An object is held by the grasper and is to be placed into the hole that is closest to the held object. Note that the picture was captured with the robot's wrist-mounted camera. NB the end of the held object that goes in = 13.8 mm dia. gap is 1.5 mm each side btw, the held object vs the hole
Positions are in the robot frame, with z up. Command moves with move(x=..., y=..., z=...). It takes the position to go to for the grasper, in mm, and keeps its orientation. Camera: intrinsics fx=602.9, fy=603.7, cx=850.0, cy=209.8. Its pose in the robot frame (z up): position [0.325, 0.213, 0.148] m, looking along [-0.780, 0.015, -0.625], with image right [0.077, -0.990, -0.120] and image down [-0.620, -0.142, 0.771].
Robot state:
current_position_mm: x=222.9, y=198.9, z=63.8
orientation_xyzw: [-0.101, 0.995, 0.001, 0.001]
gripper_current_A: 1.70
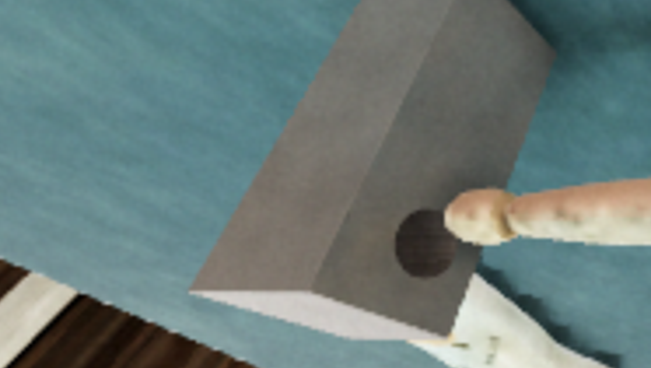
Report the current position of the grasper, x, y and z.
x=222.9, y=198.9, z=63.8

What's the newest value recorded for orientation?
[-0.101, 0.995, 0.001, 0.001]

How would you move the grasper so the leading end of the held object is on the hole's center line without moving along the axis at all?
move(x=222.2, y=198.7, z=71.3)
